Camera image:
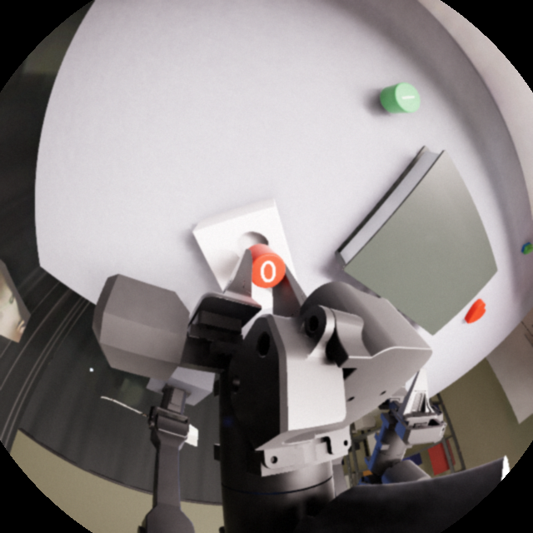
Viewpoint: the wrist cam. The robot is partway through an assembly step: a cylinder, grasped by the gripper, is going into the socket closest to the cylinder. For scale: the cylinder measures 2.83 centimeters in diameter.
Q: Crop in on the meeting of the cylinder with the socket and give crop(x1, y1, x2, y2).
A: crop(220, 200, 320, 300)
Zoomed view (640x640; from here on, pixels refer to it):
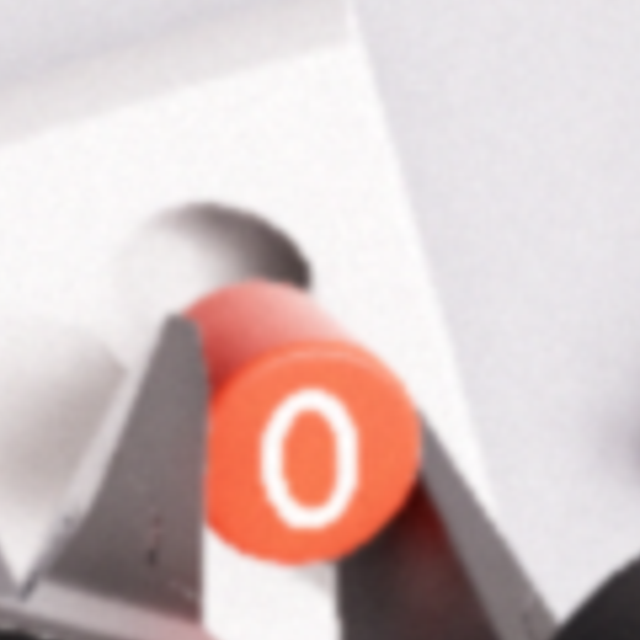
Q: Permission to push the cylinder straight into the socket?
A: No. Tilt the cylinder's rear end 15.7° to the left and 13.1° further from the camera, pivoting on its leading end. Shift the cylinder 6 mm to the left and 4 mm nearer to the camera. Then push it straight in.
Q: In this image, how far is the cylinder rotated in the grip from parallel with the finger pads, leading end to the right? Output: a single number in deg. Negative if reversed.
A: 0.2
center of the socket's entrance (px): (206, 305)
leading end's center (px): (246, 380)
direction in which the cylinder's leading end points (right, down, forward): [-0.29, -0.36, 0.89]
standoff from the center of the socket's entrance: 14 mm
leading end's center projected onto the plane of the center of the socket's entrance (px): (249, 330)
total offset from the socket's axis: 7 mm
